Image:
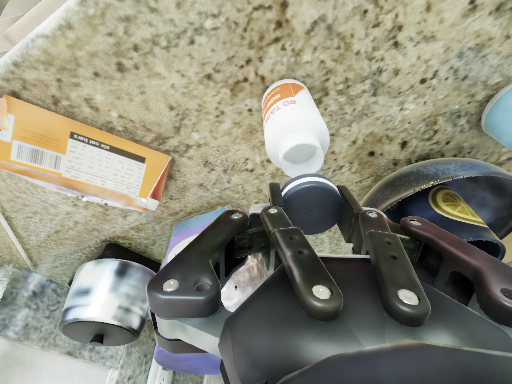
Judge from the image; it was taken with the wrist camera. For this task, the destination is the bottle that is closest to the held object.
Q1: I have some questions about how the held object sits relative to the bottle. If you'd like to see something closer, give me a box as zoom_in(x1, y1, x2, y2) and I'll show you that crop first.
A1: zoom_in(250, 120, 360, 230)
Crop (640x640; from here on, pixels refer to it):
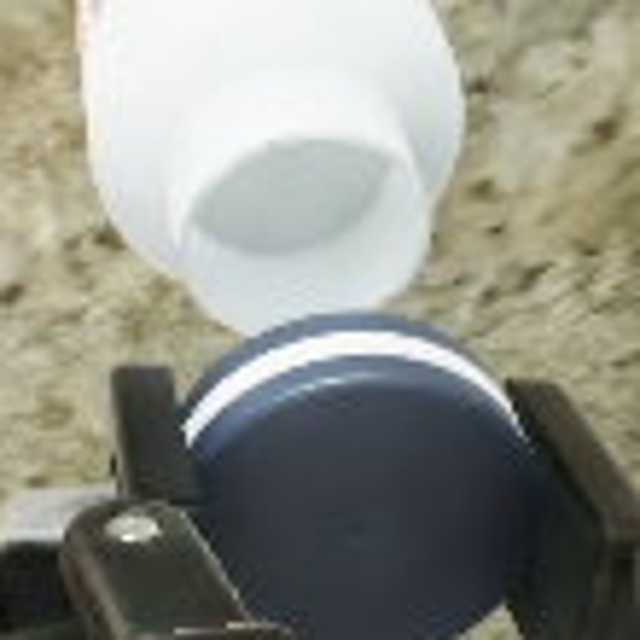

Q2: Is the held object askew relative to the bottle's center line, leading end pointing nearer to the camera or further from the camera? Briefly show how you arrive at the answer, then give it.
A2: Leading end at x=337, y=460
10 mm back along its center line: x=350, y=512
If it were straight, that would be at x=353, y=523
The difference has a component of 10.5 px nearer to the camera
At about 6.23 px/mm, that's 10.5 / 6.23 = 1.7 mm
Its rear end leans asin(1.7 / 10) = 10° that way, so its leading end points further from the camera
Answer: Further

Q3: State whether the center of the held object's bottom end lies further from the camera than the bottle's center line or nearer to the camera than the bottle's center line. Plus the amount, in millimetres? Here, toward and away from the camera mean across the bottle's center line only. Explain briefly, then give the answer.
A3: Leading end at x=337, y=460, bottle at x=303, y=241
Gap along the axis ≈ 28.5 mm
Pushed straight on, it lands at x=297, y=308
Its miss has a component of 63.3 px further from the camera
Scale that way ≈ 6.22 px/mm
Offset = 63.3 / 6.22 = 10.2 mm
Answer: Further, 10.2 mm

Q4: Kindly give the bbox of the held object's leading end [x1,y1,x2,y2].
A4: [164, 308, 514, 594]

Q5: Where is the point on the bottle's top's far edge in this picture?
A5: x=328, y=334

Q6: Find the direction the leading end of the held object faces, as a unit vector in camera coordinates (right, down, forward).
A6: [0.03, -0.54, 0.84]

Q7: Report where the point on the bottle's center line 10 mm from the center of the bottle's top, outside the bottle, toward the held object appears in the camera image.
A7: x=317, y=289

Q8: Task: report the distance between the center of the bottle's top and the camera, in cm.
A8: 18.6 cm

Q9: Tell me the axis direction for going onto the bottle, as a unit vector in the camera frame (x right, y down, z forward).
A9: [-0.03, -0.67, 0.74]

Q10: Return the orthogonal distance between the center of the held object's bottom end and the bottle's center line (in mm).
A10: 10.6 mm
